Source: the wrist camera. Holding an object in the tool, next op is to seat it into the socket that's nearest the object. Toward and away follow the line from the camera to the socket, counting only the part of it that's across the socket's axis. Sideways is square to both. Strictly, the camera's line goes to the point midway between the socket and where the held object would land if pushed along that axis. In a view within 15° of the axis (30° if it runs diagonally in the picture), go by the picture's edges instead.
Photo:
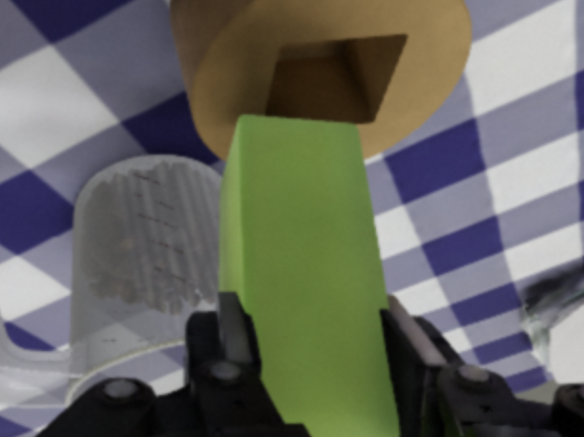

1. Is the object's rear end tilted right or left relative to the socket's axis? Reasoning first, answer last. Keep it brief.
Leading end at (285, 150)
50 mm back along its center line: (299, 312)
If it were straight, that would be at (337, 306)
The difference has a component of 37.0 px left
At about 4.21 px/mm, that's 37.0 / 4.21 = 8.8 mm
Its rear end leans asin(8.8 / 50) = 10° that way, so its leading end points right
Final answer: Left
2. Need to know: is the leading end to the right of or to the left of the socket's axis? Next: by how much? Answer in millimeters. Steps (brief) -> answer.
Leading end at (285, 150), socket at (331, 86)
Gap along the axis ≈ 19.2 mm
Pushed straight in, it lands at (268, 102)
Its miss has a component of 63.9 px left
Scale that way ≈ 3.48 px/mm
Offset = 63.9 / 3.48 = 18.4 mm
Final answer: Left, 18.4 mm
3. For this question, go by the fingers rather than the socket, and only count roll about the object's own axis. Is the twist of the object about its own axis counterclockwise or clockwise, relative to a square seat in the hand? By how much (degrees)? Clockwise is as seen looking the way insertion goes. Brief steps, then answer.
Across its leading end, its midline runs from (230, 145) to (338, 155)
Square in the fingers, that would run from (230, 149) to (340, 152)
So it's rolled about 5° clockwise
Final answer: Clockwise, 5°
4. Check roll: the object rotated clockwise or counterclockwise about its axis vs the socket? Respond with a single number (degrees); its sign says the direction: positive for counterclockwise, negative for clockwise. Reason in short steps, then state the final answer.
Across its leading end, its midline runs from (230, 145) to (338, 155)
Matched to the socket, that would run from (230, 148) to (339, 152)
So it's rolled about 5° clockwise
Final answer: -5
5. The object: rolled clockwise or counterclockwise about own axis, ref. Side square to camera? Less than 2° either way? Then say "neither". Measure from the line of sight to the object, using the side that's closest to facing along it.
Clockwise
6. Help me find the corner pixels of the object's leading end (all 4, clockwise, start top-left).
(240, 109), (355, 120), (323, 186), (221, 177)
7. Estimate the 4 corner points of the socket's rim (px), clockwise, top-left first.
(277, 43), (409, 33), (376, 122), (261, 133)
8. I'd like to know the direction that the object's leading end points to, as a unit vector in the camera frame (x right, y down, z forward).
[0.00, -0.83, 0.56]
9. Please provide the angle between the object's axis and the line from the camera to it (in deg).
51°
